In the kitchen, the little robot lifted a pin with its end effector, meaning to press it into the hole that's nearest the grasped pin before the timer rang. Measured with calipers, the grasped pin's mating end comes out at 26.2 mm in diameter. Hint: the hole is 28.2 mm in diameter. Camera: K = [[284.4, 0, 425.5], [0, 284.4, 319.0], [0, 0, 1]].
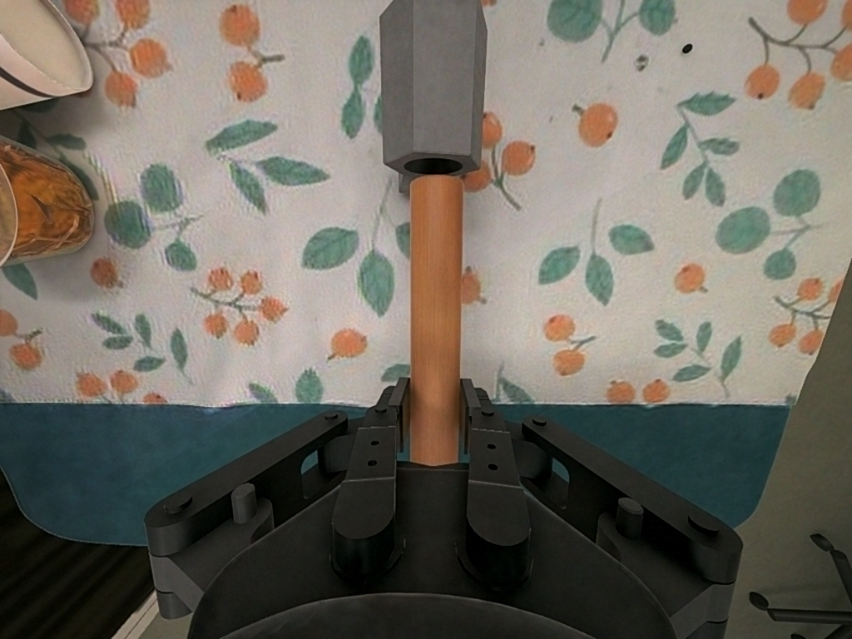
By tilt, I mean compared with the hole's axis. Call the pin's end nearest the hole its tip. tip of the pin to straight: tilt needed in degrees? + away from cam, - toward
-4.6°
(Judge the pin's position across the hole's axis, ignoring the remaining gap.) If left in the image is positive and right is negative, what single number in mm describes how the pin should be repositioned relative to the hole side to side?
+1.8 mm
